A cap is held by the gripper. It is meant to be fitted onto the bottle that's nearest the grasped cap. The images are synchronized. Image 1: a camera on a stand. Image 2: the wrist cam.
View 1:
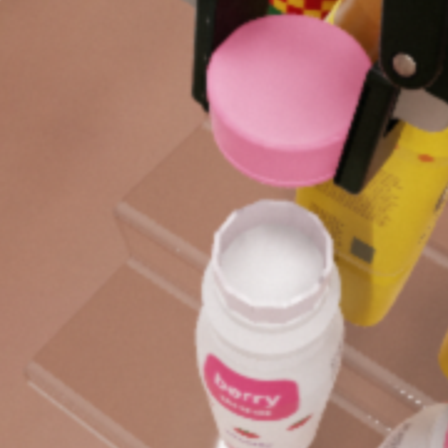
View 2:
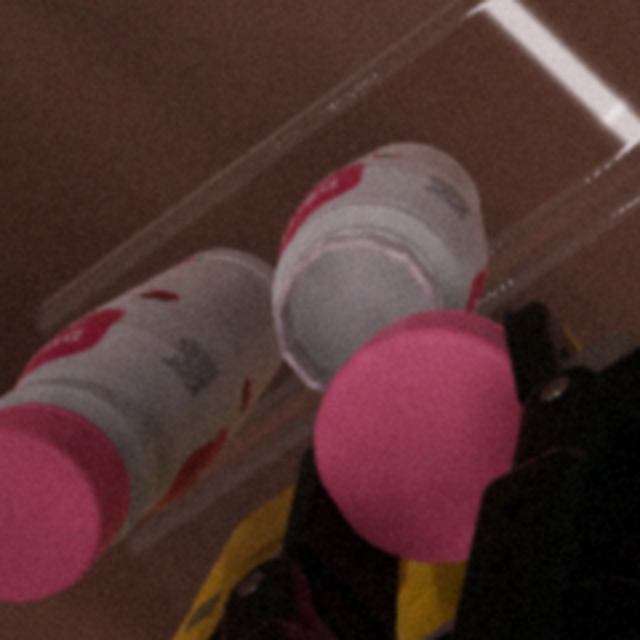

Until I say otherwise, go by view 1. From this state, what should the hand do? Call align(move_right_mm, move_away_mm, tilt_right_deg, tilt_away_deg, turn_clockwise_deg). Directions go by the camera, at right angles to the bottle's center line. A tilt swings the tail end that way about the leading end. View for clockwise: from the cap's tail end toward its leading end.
align(-3.2, -21.6, 1, 7, 0)
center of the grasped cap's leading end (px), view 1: (291, 121)
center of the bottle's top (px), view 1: (273, 250)
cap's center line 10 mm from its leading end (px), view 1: (291, 98)
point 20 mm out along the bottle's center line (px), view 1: (274, 213)
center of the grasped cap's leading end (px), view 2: (447, 420)
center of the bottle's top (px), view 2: (356, 322)
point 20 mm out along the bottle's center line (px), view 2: (345, 345)
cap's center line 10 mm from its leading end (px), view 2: (440, 435)
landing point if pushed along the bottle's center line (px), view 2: (450, 374)
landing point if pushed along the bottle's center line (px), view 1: (287, 186)
